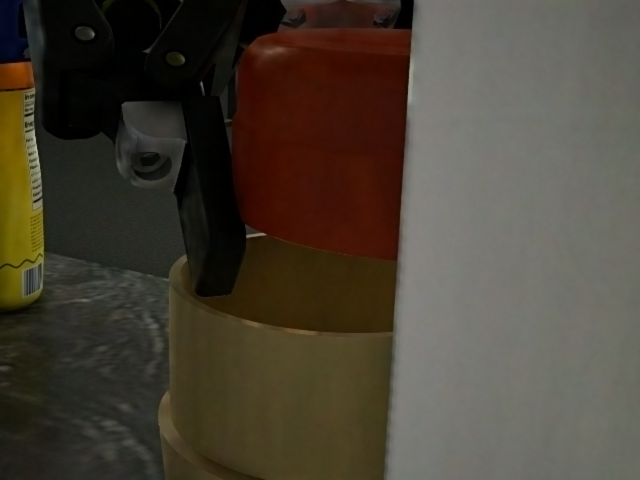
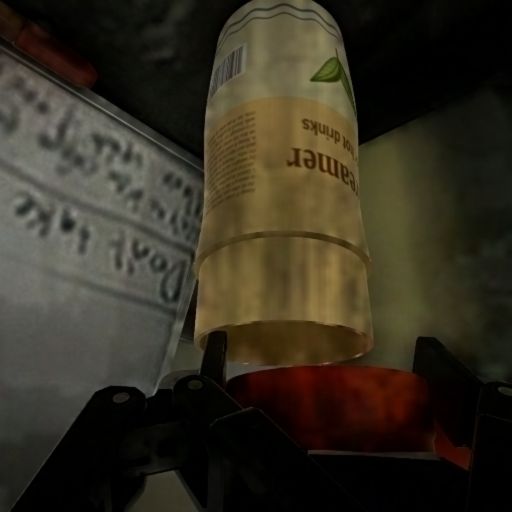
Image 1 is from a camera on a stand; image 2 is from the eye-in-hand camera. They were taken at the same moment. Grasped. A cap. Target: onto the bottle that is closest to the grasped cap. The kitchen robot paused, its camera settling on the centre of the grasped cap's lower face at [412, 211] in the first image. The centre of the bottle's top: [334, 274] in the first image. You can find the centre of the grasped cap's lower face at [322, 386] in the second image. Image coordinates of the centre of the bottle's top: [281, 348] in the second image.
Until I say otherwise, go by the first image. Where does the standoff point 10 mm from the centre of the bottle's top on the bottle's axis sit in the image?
[336, 228]
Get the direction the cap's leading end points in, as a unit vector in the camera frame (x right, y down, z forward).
[-0.04, 0.96, 0.27]
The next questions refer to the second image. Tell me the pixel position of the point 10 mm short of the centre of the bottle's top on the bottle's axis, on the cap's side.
[282, 374]
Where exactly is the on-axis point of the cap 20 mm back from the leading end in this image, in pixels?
[325, 444]
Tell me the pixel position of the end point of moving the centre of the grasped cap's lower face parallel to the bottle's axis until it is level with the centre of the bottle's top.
[320, 350]
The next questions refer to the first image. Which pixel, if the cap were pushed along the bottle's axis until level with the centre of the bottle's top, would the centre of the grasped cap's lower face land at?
[408, 273]
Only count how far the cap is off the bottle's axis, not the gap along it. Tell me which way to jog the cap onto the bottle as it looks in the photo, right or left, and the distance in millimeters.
Left, 15.3 millimeters
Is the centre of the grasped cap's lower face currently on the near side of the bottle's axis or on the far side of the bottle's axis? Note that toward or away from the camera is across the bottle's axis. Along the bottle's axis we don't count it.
Far side
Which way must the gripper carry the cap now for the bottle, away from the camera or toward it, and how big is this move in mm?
Toward the camera, 3.5 mm.
